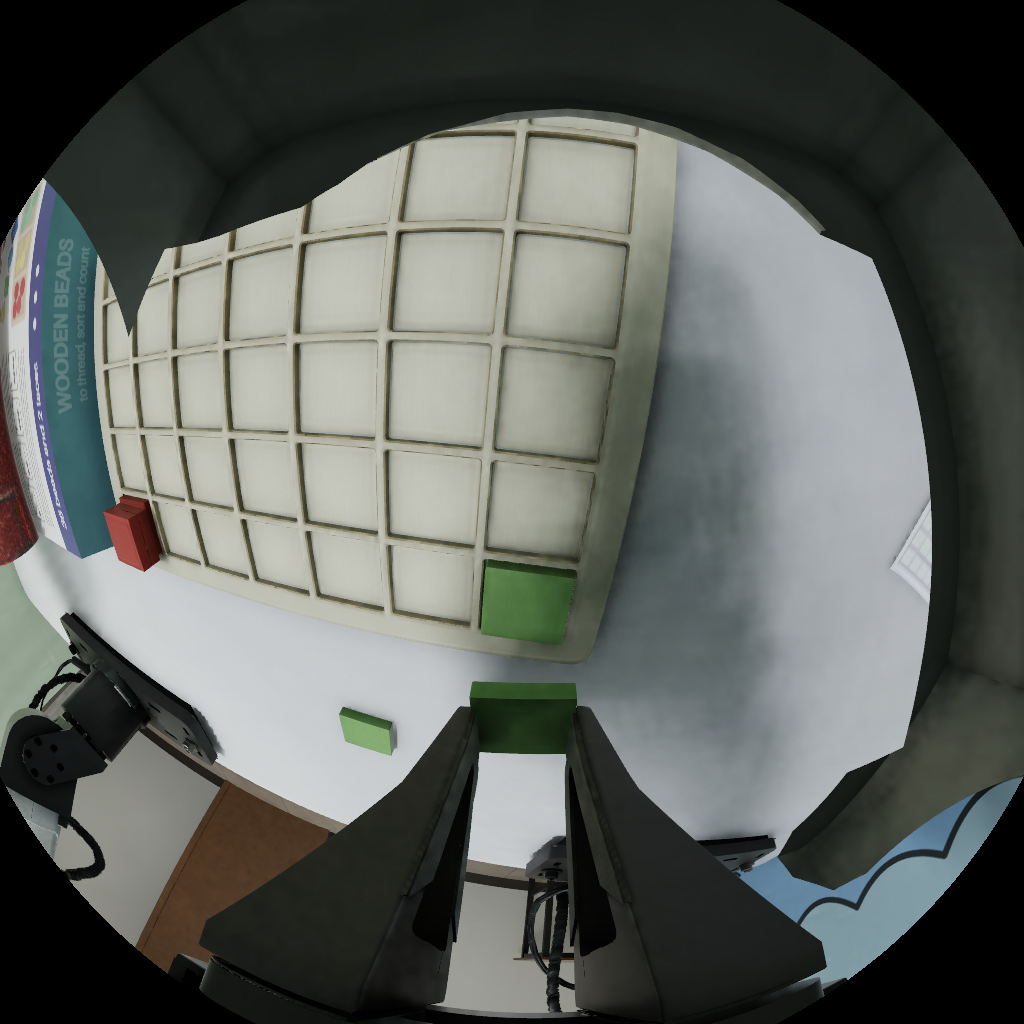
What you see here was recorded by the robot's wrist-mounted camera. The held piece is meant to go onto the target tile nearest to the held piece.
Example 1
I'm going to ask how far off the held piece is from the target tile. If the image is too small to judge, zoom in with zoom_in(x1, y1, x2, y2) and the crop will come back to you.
zoom_in(360, 490, 650, 780)
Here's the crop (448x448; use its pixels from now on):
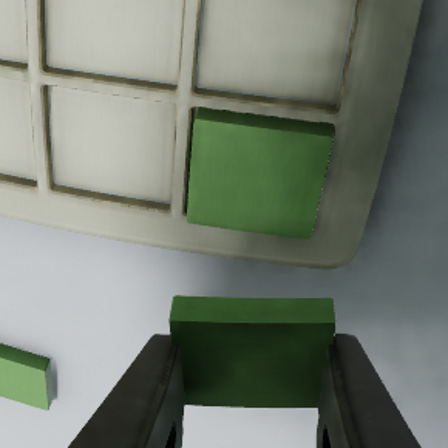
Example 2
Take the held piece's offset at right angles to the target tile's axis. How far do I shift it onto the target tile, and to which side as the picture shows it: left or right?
3 mm to the left
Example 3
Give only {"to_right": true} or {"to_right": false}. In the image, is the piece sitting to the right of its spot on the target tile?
{"to_right": true}
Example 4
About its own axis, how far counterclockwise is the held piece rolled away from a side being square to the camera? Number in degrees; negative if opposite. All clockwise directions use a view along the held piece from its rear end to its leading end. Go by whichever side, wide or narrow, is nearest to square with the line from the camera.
+1
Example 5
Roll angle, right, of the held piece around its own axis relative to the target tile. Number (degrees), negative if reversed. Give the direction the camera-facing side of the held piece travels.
-6
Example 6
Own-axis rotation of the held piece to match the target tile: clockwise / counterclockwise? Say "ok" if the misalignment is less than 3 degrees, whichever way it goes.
Clockwise
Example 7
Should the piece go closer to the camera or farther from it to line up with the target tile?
Closer
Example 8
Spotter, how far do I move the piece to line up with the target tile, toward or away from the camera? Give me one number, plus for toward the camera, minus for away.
+14 mm
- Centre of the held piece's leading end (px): (252, 344)
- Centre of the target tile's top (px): (255, 183)
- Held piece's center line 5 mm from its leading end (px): (252, 368)
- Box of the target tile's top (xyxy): [185, 118, 334, 240]
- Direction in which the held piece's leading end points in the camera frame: [0.05, -0.40, 0.91]
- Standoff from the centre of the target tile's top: 27 mm
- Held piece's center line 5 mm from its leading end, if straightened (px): (250, 368)
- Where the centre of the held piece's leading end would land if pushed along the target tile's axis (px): (263, 240)
